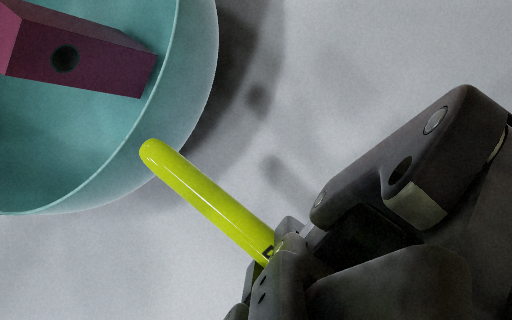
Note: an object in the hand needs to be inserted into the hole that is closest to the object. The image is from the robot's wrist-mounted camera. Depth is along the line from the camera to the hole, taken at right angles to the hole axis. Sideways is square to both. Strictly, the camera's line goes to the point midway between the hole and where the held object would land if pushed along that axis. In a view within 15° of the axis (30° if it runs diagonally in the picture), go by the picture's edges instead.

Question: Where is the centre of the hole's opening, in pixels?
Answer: (65, 58)

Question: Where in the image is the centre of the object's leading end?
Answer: (146, 146)

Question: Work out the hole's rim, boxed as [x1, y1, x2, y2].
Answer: [52, 46, 77, 71]

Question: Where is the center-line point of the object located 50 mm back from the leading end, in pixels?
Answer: (245, 227)

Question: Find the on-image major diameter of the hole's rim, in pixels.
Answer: 27 px

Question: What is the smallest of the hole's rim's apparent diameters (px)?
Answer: 24 px

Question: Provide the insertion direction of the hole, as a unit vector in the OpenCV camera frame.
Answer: [-0.68, -0.50, 0.54]

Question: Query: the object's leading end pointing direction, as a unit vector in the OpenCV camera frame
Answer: [-0.76, -0.58, 0.30]

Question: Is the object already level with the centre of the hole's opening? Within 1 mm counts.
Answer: no

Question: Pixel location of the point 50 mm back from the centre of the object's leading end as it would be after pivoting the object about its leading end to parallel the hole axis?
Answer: (232, 220)

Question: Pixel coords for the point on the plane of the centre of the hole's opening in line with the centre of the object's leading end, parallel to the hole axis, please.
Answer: (45, 59)

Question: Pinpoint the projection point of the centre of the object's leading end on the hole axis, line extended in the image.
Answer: (166, 142)

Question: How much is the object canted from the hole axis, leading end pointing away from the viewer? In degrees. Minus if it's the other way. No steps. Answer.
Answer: -15.2

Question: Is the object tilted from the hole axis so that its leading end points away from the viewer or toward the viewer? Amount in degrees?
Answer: toward, 15.2°

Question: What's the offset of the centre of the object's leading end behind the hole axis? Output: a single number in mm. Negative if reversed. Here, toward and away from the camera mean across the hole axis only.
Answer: -7.5

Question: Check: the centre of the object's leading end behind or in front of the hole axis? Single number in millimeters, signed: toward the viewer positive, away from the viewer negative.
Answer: 7.5

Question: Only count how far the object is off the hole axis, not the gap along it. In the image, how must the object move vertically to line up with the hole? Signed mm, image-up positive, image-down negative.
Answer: +6.2 mm
